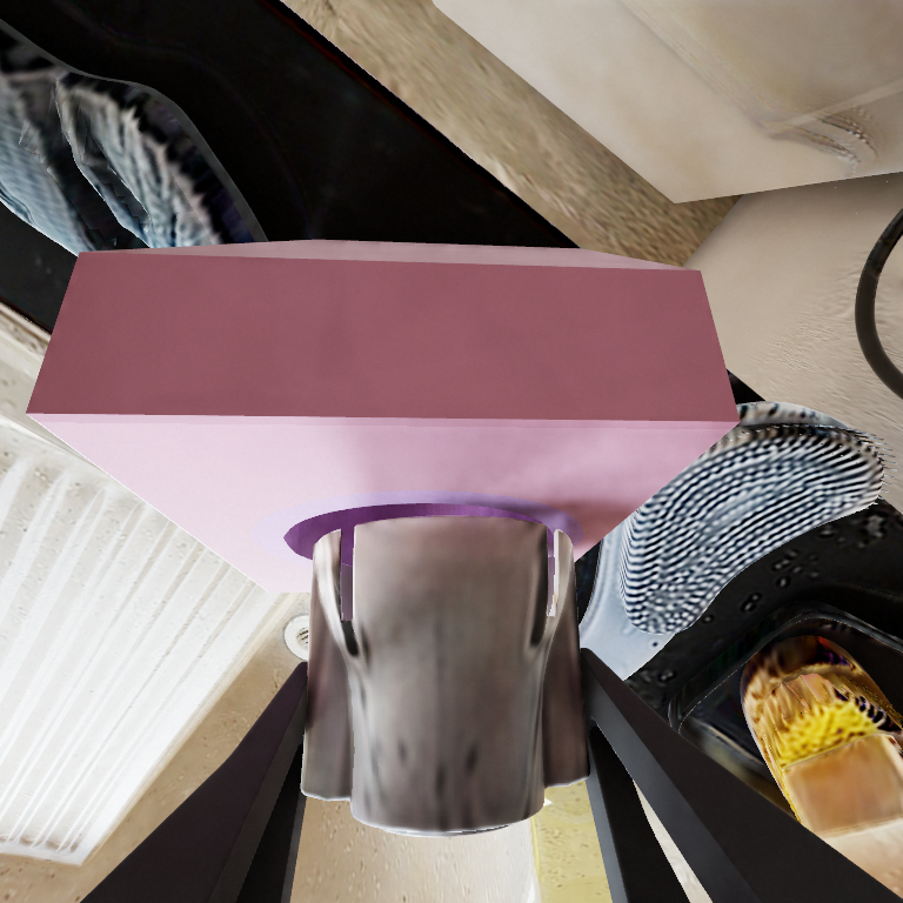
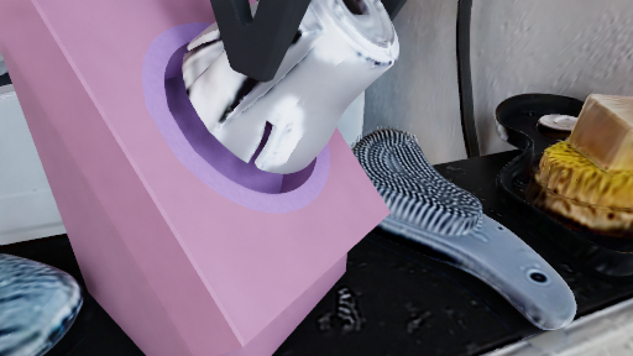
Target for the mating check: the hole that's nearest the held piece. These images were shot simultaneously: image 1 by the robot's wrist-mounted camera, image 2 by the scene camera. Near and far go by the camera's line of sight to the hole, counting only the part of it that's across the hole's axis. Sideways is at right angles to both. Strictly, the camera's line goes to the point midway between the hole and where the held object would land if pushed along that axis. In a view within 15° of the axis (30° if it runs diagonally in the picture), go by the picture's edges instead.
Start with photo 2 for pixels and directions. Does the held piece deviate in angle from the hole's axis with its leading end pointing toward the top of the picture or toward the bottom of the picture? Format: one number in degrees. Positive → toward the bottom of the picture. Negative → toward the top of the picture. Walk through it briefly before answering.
Leading end at (258, 100)
50 mm back along its center line: (346, 17)
If it were straight, that would be at (343, 15)
The difference has a component of 3.6 px toward the bottom of the picture
At about 3.18 px/mm, that's 3.6 / 3.18 = 1.1 mm
Its rear end leans asin(1.1 / 50) = 1° that way, so its leading end points toward the top of the picture
=> -1
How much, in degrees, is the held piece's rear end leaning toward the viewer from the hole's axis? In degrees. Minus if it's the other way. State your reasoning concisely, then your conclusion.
Leading end at (258, 100)
50 mm back along its center line: (346, 17)
If it were straight, that would be at (343, 15)
The difference has a component of 1.0 px away from the viewer
At about 1.28 px/mm, that's 1.0 / 1.28 = 0.8 mm
Its rear end leans asin(0.8 / 50) = 1° that way, so its leading end points toward the viewer
=> -1
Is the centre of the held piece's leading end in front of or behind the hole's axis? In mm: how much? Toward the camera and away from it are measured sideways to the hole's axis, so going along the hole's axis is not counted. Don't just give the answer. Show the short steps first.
Photo 2: leading end at (258, 100), hole at (251, 112)
Photo 1: leading end at (444, 549), hole at (421, 546)
Let g be the gap along the axis, d the offset away from photo 2's camera, and s the offset downward in photo 2
s ≈ -1.3 mm
In photo 2 it looks 5.4 mm out along the axis: 0.76 g + 0.66 d = 5.4
In photo 1 it looks 5.7 mm across the axis (right is positive): 0.95 d + 0.32 s = 5.7
Solving: g = 1.5 mm, d = 6.4 mm
=> Behind, 6.4 mm
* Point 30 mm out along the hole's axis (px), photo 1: (421, 671)
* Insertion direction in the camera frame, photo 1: [-0.02, -0.91, 0.41]
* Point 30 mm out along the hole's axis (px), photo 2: (298, 66)
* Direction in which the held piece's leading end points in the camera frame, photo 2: [-0.66, 0.42, 0.62]
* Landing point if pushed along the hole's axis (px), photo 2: (256, 102)
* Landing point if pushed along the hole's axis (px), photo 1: (444, 543)
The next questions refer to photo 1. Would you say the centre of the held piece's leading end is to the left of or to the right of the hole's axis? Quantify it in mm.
Right, 5.8 mm
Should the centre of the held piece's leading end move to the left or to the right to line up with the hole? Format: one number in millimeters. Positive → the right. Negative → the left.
-5.8
